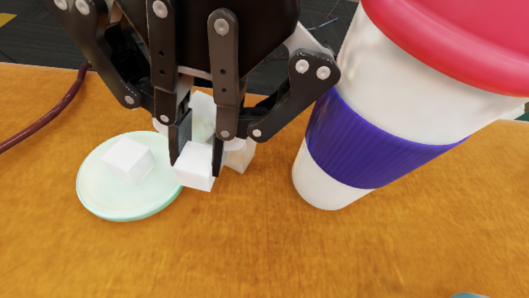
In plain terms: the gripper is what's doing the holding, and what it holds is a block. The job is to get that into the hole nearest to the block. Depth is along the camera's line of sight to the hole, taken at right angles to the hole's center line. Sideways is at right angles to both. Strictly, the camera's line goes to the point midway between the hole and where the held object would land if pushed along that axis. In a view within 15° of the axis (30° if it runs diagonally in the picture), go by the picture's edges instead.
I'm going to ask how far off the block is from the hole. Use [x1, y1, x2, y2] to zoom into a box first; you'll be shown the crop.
[140, 80, 270, 210]
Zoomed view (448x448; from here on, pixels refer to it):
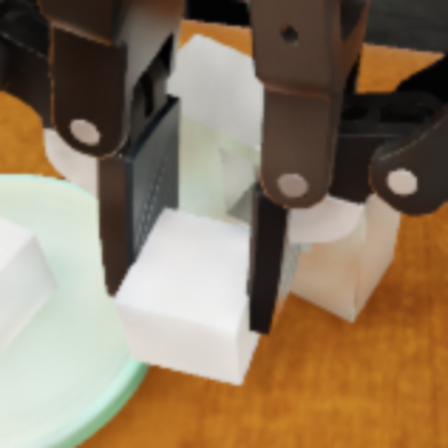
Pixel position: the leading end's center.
(222, 252)
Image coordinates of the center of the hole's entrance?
(266, 203)
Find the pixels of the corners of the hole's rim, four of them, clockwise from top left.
(219, 147), (313, 190), (310, 254), (225, 214)
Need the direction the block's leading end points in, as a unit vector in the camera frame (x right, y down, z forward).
[0.18, -0.77, 0.61]
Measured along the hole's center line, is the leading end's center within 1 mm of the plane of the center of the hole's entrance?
No
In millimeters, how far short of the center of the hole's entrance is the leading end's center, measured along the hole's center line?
21.8 mm
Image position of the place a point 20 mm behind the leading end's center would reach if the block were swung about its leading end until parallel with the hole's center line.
(166, 320)
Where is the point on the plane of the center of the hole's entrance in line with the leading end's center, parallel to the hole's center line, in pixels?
(273, 188)
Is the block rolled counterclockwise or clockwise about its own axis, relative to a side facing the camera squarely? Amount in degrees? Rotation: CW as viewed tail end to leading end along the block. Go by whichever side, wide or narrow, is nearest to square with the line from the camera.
Counterclockwise, 17°
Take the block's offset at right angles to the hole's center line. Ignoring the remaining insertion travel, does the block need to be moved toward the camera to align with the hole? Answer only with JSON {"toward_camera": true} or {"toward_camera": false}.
{"toward_camera": false}
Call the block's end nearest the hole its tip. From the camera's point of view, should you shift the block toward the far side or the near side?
The far side
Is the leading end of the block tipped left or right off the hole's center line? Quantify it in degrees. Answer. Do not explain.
Left, 13°
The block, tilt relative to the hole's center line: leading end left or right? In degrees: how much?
Left, 13°
